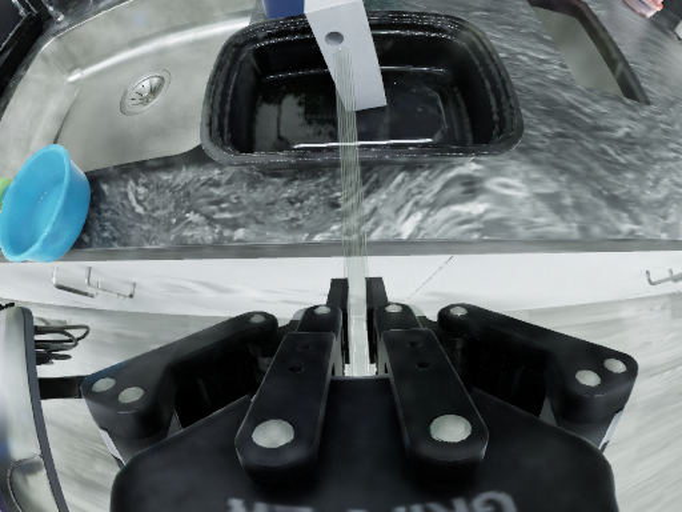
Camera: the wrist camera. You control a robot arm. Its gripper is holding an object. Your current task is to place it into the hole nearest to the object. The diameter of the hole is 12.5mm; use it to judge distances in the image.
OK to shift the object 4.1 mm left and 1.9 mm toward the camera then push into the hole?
Yes. It's already straight, so go ahead.

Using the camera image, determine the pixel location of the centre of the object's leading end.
x=341, y=52

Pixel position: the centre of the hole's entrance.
x=334, y=38

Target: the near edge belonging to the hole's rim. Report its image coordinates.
x=333, y=31

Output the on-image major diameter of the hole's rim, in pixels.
19 px

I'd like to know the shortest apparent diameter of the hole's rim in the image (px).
14 px

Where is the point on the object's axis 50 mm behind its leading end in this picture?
x=346, y=109

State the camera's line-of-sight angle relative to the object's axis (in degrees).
38°

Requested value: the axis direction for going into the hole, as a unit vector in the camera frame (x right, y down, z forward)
[-0.06, -0.96, 0.26]

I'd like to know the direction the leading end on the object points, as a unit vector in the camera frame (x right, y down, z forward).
[-0.04, -0.96, 0.28]

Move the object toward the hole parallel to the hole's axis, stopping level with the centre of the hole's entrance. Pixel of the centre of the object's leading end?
x=340, y=40

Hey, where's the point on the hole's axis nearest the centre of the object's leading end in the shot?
x=335, y=51
